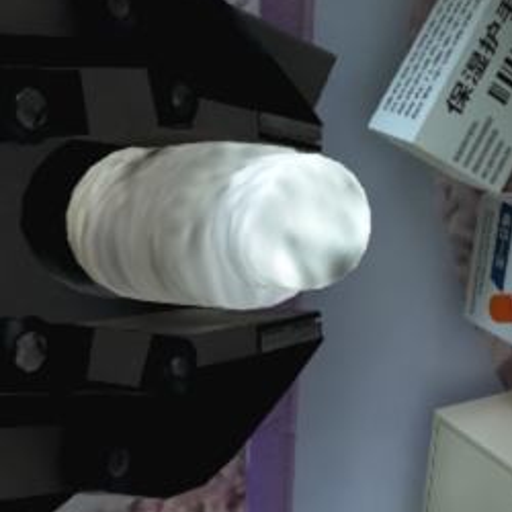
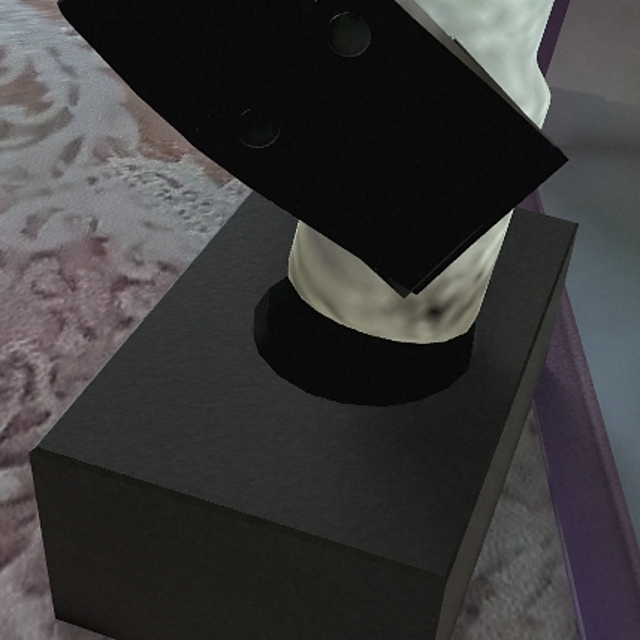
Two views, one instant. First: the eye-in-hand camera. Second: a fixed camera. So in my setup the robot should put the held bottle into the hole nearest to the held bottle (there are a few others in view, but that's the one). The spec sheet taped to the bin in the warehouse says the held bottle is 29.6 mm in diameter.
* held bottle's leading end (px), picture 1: [147, 222]
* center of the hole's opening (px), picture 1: [130, 213]
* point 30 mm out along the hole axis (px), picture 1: [177, 256]
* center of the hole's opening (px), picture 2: [366, 327]
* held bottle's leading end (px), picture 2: [378, 302]
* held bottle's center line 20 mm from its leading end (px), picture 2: [415, 182]
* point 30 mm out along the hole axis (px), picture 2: [383, 163]
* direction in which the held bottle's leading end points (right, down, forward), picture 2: [-0.29, 0.88, 0.38]
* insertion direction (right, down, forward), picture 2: [-0.12, 0.77, 0.63]
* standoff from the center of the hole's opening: 5.5 mm
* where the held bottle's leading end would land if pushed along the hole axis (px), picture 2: [375, 330]
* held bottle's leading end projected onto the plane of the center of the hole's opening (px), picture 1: [139, 215]
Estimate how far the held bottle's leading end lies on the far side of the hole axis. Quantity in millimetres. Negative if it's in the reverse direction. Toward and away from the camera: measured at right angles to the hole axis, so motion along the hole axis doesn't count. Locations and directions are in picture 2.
-0.5
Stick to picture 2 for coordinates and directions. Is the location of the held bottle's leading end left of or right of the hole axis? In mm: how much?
1.6 mm right
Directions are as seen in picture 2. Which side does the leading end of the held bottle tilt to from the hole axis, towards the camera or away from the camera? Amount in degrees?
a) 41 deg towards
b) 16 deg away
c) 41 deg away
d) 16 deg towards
d
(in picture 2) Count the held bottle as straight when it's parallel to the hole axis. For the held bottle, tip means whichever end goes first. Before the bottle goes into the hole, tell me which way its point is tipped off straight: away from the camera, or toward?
Toward
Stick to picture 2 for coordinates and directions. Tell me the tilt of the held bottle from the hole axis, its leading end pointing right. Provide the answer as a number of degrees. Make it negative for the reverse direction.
-10
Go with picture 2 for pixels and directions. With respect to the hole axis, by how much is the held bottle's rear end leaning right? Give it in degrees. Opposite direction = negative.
10
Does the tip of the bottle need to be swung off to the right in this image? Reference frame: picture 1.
Yes.
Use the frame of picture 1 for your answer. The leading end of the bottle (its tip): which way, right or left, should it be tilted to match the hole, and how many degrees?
Right, 14°
